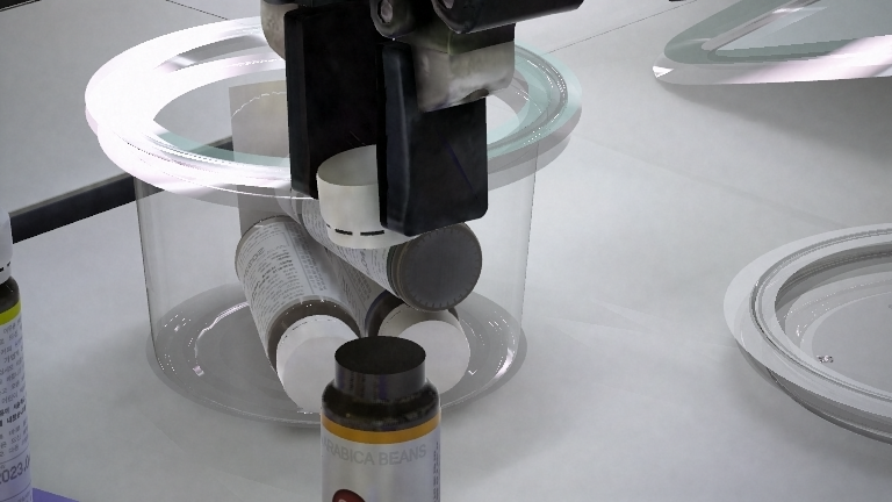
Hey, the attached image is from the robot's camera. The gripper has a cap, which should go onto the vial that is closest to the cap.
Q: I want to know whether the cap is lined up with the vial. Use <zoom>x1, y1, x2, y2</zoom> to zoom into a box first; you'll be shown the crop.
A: <zoom>240, 130, 550, 440</zoom>
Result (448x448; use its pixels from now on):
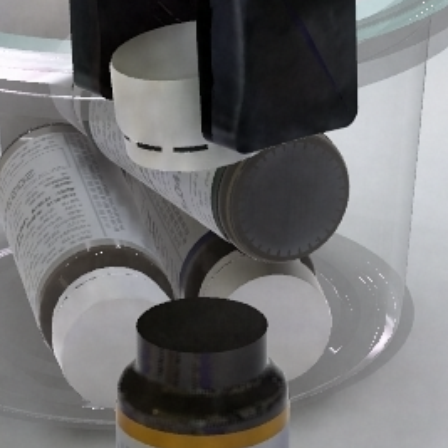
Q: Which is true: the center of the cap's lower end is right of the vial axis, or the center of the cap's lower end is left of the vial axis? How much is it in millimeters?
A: 0 mm
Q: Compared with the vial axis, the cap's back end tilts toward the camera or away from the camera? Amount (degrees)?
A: 0°
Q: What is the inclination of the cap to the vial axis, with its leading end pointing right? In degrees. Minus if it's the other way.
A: 8
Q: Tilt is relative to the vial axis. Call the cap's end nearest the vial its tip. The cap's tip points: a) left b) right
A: b
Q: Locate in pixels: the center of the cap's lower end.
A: (202, 140)
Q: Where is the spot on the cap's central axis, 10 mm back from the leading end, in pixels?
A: (191, 72)
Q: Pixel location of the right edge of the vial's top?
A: (268, 324)
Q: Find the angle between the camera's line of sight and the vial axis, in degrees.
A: 65°
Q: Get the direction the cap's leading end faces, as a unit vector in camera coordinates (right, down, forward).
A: [0.13, 0.91, 0.39]
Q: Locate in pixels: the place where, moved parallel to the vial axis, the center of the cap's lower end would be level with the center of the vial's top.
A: (202, 325)
